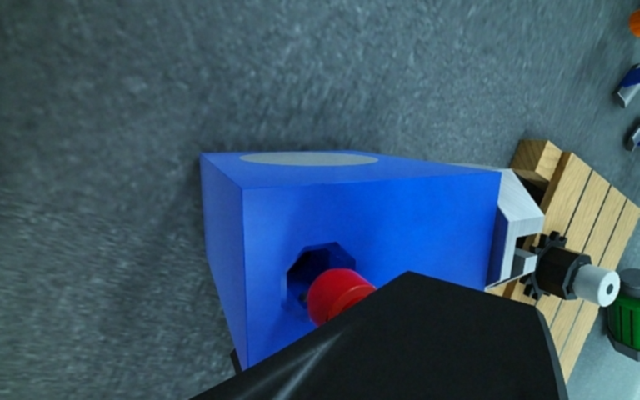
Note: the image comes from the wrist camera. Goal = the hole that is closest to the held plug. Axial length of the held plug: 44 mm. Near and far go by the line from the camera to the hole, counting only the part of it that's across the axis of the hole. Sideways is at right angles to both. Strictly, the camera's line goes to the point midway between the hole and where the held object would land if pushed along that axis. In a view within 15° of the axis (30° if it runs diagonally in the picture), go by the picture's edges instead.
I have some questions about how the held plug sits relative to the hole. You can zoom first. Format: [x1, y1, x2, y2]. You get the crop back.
[260, 200, 390, 330]
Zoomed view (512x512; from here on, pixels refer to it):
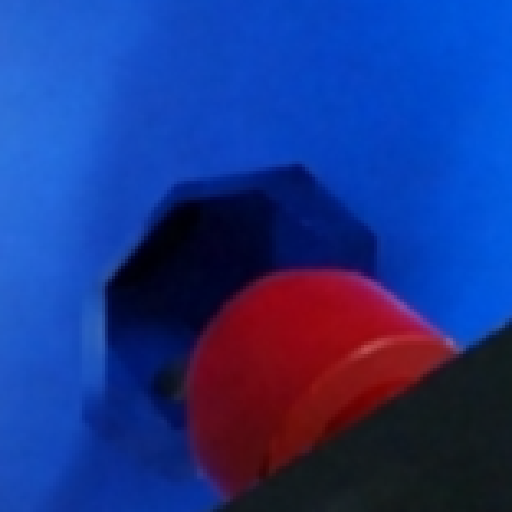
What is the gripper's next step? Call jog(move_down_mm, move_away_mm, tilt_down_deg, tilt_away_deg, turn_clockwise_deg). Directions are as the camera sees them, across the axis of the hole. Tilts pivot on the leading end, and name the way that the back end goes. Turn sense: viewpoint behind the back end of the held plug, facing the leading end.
jog(0.2, -0.5, 0, -6, 0)
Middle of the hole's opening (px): [235, 325]
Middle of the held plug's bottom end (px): [268, 354]
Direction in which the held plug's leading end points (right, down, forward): [-0.49, -0.28, 0.83]
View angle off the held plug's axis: 45°
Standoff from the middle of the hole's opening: 4.1 mm
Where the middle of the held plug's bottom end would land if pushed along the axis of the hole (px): [241, 327]
